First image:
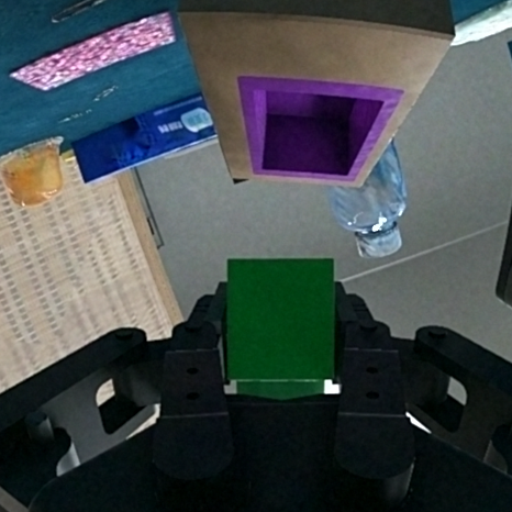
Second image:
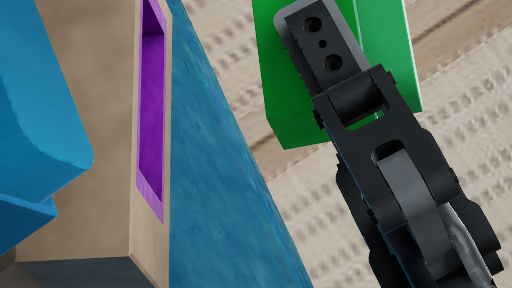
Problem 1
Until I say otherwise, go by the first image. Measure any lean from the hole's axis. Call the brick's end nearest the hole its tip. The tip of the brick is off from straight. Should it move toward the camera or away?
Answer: away

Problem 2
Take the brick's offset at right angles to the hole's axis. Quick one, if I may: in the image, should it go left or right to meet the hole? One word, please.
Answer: right

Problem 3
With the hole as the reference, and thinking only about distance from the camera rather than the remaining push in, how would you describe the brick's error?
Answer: Further from the camera than the target

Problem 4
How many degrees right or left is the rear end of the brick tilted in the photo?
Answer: 4° right.
